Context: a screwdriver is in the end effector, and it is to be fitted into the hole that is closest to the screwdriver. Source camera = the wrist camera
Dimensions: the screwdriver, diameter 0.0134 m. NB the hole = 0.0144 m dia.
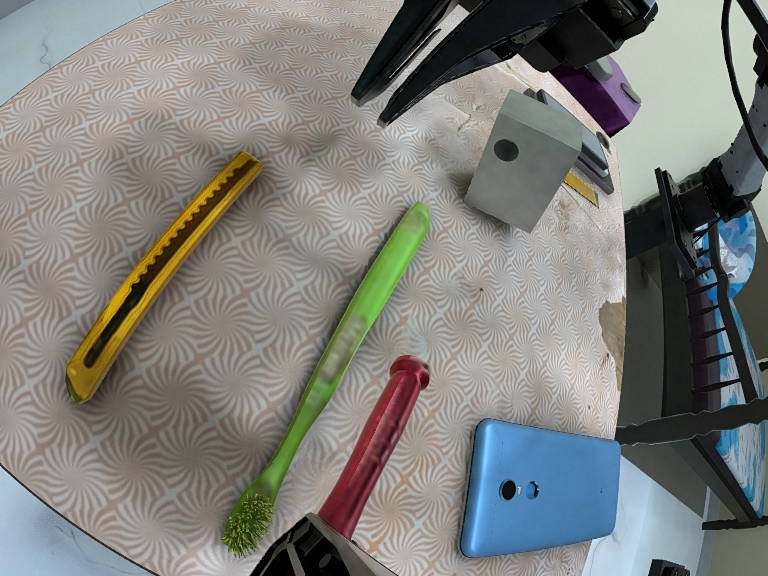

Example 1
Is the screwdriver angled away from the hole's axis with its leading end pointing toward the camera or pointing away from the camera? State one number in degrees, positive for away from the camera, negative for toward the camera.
26
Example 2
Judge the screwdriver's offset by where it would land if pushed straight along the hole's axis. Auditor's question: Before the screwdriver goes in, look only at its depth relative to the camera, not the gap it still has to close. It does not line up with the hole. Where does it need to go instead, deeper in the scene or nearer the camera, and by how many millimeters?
Nearer the camera, 2.8 mm
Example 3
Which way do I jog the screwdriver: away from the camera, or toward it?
toward
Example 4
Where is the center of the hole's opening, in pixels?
(506, 150)
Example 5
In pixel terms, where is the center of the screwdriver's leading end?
(412, 370)
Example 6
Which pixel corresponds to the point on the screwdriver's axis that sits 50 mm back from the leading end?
(352, 490)
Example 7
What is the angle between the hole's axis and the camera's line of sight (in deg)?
31°
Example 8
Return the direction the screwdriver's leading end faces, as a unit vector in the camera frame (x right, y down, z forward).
[0.34, -0.42, 0.84]
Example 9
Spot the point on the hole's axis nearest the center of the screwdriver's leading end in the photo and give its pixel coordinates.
(413, 366)
